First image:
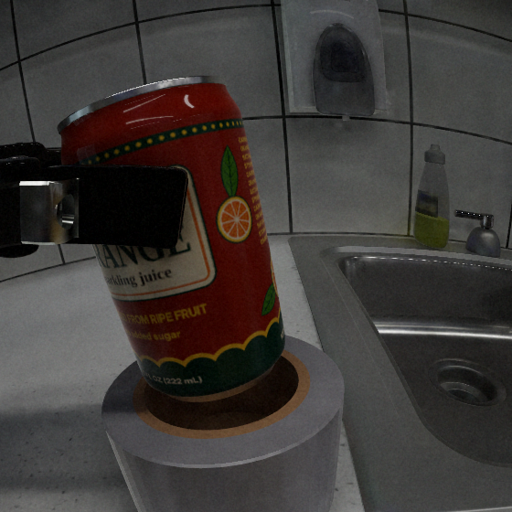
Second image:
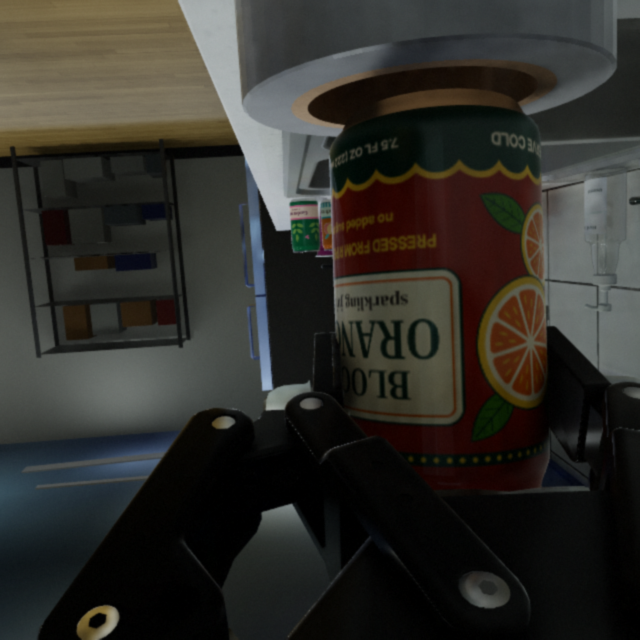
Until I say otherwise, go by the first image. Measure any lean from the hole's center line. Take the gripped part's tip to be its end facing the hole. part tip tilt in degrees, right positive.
6.9
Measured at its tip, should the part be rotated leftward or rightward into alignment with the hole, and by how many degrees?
Leftward, 6.9°
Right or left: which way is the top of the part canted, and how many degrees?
Left, 6.9 degrees
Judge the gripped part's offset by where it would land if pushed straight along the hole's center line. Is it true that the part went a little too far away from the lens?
Yes
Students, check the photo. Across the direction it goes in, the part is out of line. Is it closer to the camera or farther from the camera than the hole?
Farther
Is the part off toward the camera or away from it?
away
